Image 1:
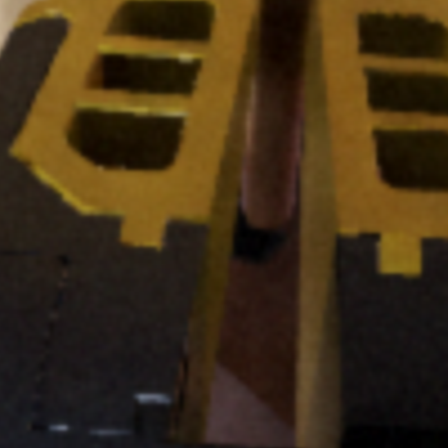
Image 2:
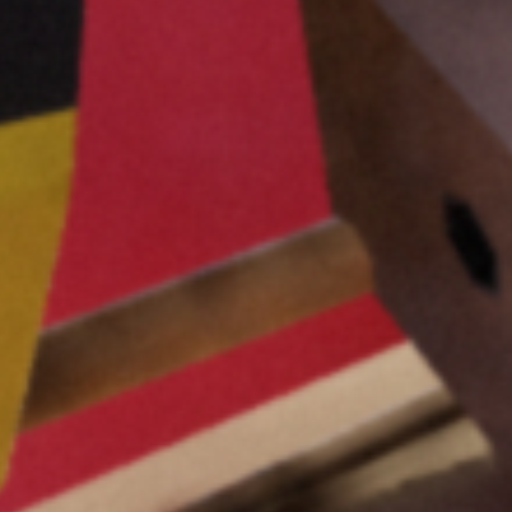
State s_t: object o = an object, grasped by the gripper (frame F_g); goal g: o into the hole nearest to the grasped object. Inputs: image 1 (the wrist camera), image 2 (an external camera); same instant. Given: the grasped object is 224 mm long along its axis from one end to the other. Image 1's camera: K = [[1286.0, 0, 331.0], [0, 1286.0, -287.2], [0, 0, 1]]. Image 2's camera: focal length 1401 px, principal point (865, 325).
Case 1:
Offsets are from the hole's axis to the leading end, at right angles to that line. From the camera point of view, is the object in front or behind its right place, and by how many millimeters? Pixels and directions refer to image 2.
Behind, 1.4 mm
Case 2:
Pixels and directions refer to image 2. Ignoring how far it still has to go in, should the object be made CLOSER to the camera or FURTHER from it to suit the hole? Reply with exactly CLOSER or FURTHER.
CLOSER
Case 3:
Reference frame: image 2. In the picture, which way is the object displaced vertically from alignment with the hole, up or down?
Up
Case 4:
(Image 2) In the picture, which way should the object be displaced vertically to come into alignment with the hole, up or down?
Down
